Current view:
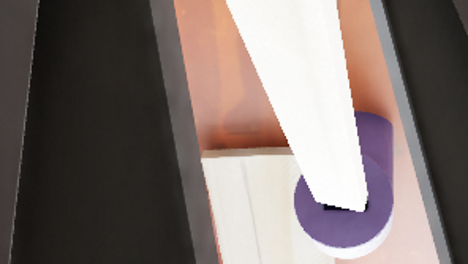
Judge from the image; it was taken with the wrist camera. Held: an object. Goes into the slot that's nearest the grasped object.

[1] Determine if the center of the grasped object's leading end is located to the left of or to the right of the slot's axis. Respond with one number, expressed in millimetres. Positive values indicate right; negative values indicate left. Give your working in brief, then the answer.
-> Leading end at [341, 197], slot at [343, 198]
Gap along the axis ≈ 27.8 mm
Pushed straight in, it lands at [345, 212]
Its miss has a component of 2.5 px right
Scale that way ≈ 2.97 px/mm
Offset = 2.5 / 2.97 = 0.8 mm
=> +0.8

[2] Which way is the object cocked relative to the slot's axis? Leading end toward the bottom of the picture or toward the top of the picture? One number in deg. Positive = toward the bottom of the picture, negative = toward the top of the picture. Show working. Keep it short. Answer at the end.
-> Leading end at [341, 197]
50 mm back along its center line: [330, 162]
If it were straight, that would be at [330, 159]
The difference has a component of 3.1 px toward the bottom of the picture
At about 3.84 px/mm, that's 3.1 / 3.84 = 0.8 mm
Its rear end leans asin(0.8 / 50) = 1° that way, so its leading end points toward the top of the picture
=> -1

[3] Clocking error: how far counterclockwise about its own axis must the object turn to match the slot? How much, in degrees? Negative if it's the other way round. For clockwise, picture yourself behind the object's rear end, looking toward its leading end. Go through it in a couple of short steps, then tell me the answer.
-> Across its leading end, its midline runs from [316, 191] to [366, 202]
Matched to the slot, that would run from [316, 196] to [366, 197]
So it's rolled about 11° clockwise
=> +11

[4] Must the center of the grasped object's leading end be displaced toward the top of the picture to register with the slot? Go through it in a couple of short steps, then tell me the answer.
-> Leading end at [341, 197], slot at [343, 198]
Gap along the axis ≈ 27.8 mm
Pushed straight in, it lands at [345, 212]
Its miss has a component of 14.0 px toward the bottom of the picture
Scale that way ≈ 2.93 px/mm
Offset = 14.0 / 2.93 = 4.8 mm
=> yes
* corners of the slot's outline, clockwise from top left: [319, 186], [368, 188], [367, 211], [318, 210]
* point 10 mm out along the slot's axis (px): [341, 193]
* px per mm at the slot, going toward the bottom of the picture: 2.9
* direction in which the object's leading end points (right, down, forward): [0.06, 0.25, 0.97]
